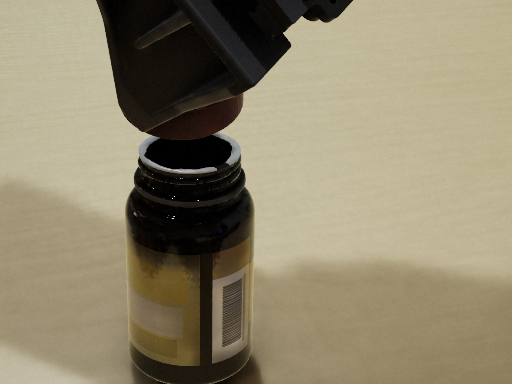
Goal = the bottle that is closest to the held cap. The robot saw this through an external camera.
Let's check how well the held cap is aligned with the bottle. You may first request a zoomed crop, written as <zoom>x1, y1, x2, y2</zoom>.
<zoom>60, 30, 330, 300</zoom>
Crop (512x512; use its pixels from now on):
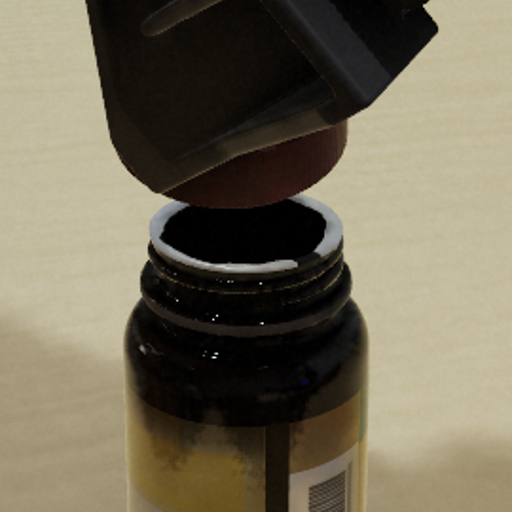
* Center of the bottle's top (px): (245, 225)
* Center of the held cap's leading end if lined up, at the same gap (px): (245, 89)
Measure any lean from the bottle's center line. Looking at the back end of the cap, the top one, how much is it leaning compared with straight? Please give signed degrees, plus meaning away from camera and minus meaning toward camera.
-17°
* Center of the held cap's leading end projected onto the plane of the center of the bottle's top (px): (231, 271)
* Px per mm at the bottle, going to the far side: 2.3
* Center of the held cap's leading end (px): (230, 130)
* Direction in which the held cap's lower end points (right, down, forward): [-0.03, 0.71, 0.70]
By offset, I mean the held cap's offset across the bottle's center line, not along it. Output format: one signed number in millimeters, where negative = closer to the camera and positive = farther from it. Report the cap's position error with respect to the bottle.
-18.6
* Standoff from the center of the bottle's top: 27.3 mm
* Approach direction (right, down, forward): [-0.02, 0.88, 0.47]
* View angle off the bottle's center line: 64°
